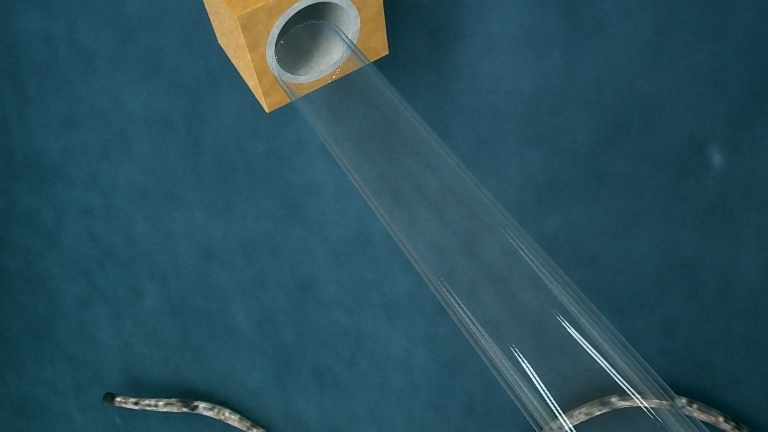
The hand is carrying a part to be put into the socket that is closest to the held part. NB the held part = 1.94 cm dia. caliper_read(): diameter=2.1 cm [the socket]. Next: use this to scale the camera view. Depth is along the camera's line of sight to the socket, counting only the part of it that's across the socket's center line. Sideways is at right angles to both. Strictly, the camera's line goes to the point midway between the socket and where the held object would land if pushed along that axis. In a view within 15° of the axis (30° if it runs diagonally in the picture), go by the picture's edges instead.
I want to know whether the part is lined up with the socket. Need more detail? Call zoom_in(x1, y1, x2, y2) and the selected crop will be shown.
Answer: zoom_in(110, 0, 470, 360)
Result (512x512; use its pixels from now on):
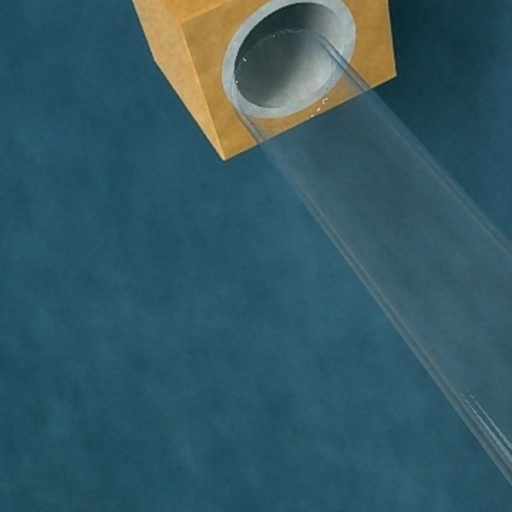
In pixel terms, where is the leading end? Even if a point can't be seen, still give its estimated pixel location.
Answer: x=284, y=80
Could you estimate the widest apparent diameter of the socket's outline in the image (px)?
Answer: 124 px
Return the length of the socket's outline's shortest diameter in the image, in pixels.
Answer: 89 px
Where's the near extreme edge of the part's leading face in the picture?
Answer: x=253, y=43
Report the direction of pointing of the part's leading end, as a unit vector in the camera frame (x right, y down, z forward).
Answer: [-0.48, -0.64, 0.60]
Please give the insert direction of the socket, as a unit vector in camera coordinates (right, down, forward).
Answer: [-0.51, -0.69, 0.51]
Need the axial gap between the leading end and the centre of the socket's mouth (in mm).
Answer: 5 mm
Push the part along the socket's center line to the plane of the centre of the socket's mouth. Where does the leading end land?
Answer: x=269, y=61
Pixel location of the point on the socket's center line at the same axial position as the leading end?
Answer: x=305, y=75
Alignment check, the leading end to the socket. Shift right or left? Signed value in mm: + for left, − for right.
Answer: -3
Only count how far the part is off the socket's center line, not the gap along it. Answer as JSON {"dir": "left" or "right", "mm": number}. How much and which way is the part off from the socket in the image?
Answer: {"dir": "left", "mm": 3}
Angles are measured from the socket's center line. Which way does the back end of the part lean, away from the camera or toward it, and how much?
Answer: Toward the camera, 6 degrees.
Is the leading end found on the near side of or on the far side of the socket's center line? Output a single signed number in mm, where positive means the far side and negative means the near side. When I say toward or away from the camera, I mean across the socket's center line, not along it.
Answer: -2
